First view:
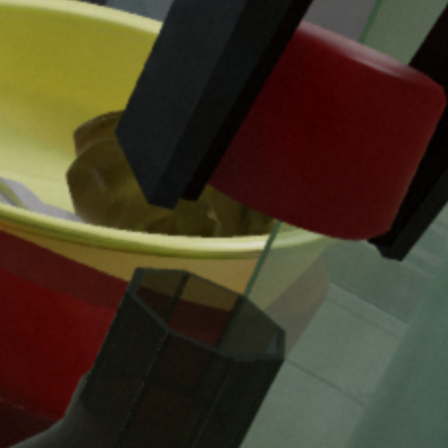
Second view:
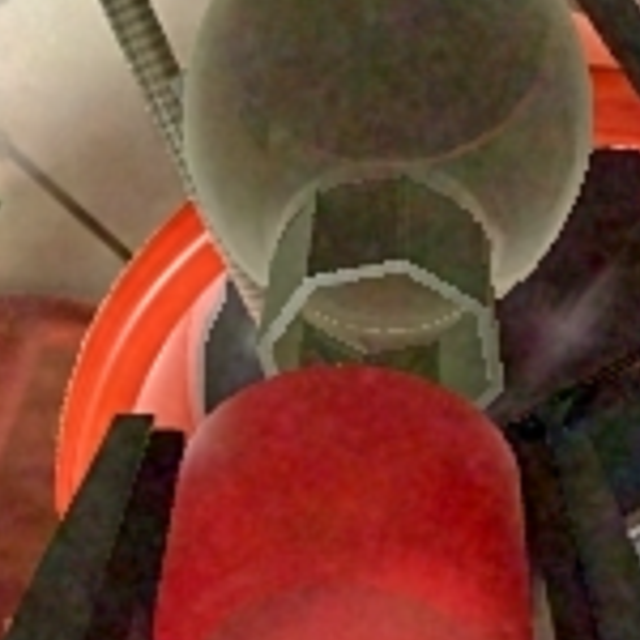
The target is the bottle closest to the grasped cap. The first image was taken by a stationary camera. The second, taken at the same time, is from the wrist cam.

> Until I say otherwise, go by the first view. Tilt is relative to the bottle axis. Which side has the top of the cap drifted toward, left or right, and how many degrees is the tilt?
Left, 3°
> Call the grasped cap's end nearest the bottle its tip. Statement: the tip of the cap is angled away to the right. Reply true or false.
true
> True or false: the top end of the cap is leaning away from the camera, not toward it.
True
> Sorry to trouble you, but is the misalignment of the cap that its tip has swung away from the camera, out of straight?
No
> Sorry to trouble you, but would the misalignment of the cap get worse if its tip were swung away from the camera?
No
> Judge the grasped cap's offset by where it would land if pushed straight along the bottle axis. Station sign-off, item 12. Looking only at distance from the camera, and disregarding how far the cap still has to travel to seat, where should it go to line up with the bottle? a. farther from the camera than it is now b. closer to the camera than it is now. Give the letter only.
b
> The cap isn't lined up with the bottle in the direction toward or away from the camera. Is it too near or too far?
Too far
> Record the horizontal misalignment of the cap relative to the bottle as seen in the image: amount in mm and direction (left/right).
1.9 mm right
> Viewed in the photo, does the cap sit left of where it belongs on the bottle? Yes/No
No
